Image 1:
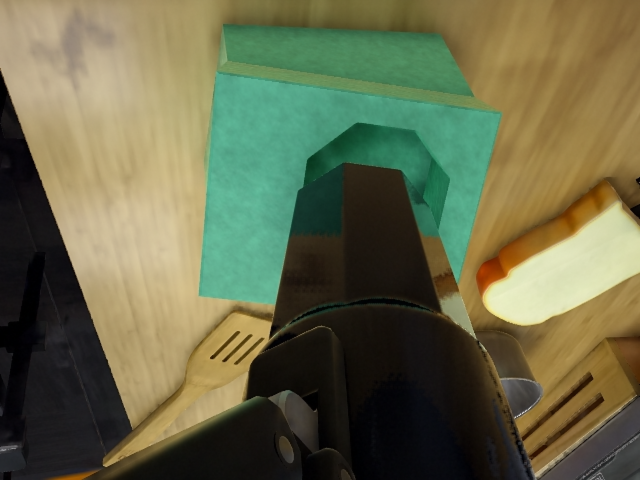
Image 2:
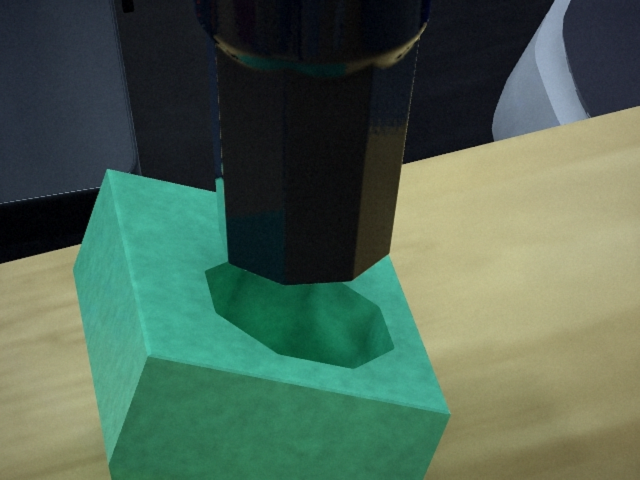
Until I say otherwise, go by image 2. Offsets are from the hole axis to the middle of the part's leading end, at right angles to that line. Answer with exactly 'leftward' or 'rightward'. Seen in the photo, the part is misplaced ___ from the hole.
leftward
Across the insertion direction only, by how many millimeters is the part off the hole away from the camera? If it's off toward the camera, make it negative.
+5.7 mm
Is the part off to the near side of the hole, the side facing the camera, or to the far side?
far
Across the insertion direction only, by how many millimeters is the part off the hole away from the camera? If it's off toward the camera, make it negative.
+5.7 mm
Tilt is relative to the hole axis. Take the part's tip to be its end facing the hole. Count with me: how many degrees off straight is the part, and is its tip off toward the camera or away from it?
6 degrees, away from the camera.
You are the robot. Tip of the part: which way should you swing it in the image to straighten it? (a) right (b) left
b
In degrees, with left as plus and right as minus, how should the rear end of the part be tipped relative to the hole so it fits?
-16°
